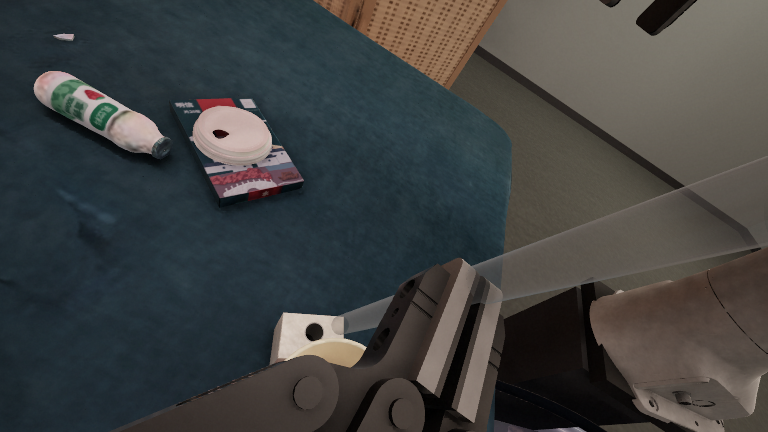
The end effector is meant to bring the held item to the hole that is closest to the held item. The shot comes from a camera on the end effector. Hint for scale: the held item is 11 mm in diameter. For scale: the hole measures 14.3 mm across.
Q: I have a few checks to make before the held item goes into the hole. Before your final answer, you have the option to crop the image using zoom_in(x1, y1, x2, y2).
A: zoom_in(270, 240, 420, 390)
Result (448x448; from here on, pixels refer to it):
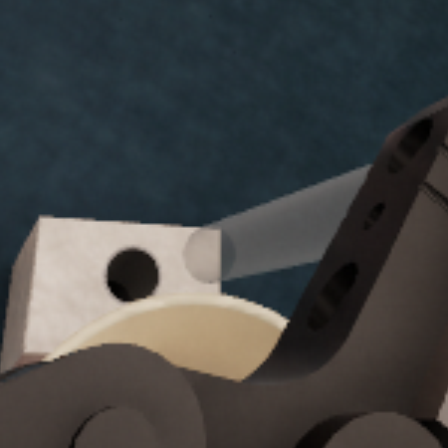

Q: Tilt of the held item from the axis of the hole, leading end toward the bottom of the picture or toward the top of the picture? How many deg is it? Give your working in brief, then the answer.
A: Leading end at (209, 254)
50 mm back along its center line: (310, 224)
If it were straight, that would be at (303, 163)
The difference has a component of 58.0 px toward the bottom of the picture
At about 6.01 px/mm, that's 58.0 / 6.01 = 9.7 mm
Its top leans asin(9.7 / 50) = 11° that way, so its leading end points toward the top of the picture
Answer: Up, 11°

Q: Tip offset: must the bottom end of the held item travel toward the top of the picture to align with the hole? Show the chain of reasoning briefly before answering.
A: Leading end at (209, 254), hole at (132, 275)
Gap along the axis ≈ 71.3 mm
Pushed straight in, it lands at (125, 336)
Its miss has a component of 61.3 px toward the bottom of the picture
Scale that way ≈ 3.98 px/mm
Offset = 61.3 / 3.98 = 15.4 mm
Answer: Yes
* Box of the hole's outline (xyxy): [106, 248, 158, 303]
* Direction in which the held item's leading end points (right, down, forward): [-0.44, 0.38, 0.81]
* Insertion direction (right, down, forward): [-0.41, 0.56, 0.72]
